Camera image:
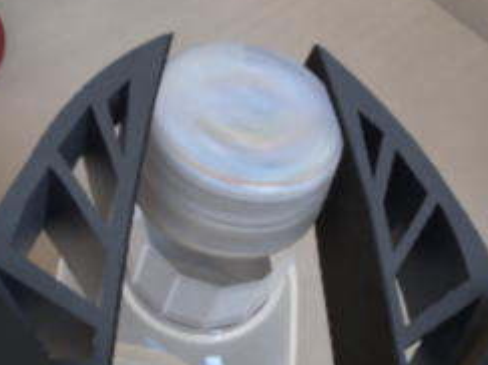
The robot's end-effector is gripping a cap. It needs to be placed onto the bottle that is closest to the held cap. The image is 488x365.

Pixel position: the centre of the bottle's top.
(220, 212)
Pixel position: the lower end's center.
(225, 174)
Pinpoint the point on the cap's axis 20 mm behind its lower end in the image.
(248, 108)
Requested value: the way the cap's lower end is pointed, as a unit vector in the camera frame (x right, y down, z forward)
[-0.25, 0.71, 0.65]
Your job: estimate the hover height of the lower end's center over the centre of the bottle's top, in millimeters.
3.4 mm
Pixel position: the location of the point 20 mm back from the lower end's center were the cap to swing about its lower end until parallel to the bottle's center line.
(249, 117)
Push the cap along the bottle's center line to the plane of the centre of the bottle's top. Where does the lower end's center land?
(221, 183)
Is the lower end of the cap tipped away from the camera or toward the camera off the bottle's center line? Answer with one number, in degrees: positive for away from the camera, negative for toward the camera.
-5
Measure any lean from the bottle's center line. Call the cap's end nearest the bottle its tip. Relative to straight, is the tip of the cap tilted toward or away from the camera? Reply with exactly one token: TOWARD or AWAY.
TOWARD
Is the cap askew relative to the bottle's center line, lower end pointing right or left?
right
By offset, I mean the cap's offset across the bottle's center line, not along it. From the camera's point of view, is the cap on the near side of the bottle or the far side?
The far side.
